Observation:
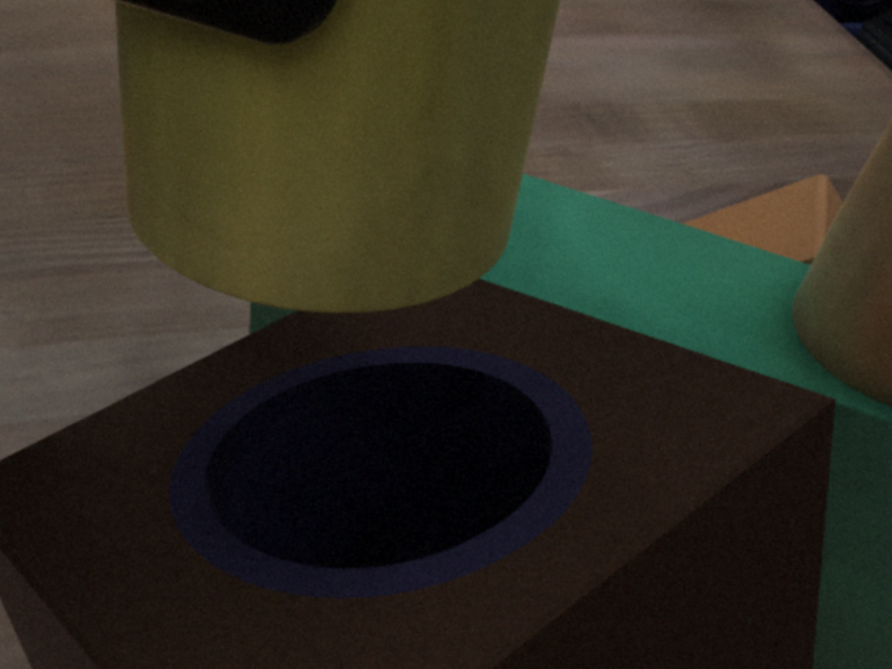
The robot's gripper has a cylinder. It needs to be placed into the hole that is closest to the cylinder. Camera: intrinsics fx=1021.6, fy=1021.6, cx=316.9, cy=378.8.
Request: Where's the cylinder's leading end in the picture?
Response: [317, 209]
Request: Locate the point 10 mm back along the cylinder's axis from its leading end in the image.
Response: [323, 114]
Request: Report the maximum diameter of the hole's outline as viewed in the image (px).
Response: 349
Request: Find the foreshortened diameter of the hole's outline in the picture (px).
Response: 199
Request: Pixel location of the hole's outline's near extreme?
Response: [396, 565]
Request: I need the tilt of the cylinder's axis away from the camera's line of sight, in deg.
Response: 62.1
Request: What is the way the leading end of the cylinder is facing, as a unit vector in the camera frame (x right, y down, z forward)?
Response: [-0.06, 0.79, 0.61]
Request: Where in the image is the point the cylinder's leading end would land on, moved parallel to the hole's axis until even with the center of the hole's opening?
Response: [368, 469]
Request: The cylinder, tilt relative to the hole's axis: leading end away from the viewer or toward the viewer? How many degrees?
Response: 7.8° away
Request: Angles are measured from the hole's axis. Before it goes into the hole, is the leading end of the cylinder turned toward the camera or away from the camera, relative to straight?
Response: away
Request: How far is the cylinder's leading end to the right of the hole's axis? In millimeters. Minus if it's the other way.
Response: -1.0
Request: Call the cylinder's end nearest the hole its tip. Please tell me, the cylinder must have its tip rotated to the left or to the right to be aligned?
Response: To the right.
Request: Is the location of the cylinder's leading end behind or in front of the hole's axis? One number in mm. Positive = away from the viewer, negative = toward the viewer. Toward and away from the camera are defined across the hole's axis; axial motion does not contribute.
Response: -3.6
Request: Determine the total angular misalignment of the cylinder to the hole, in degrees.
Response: 15.4
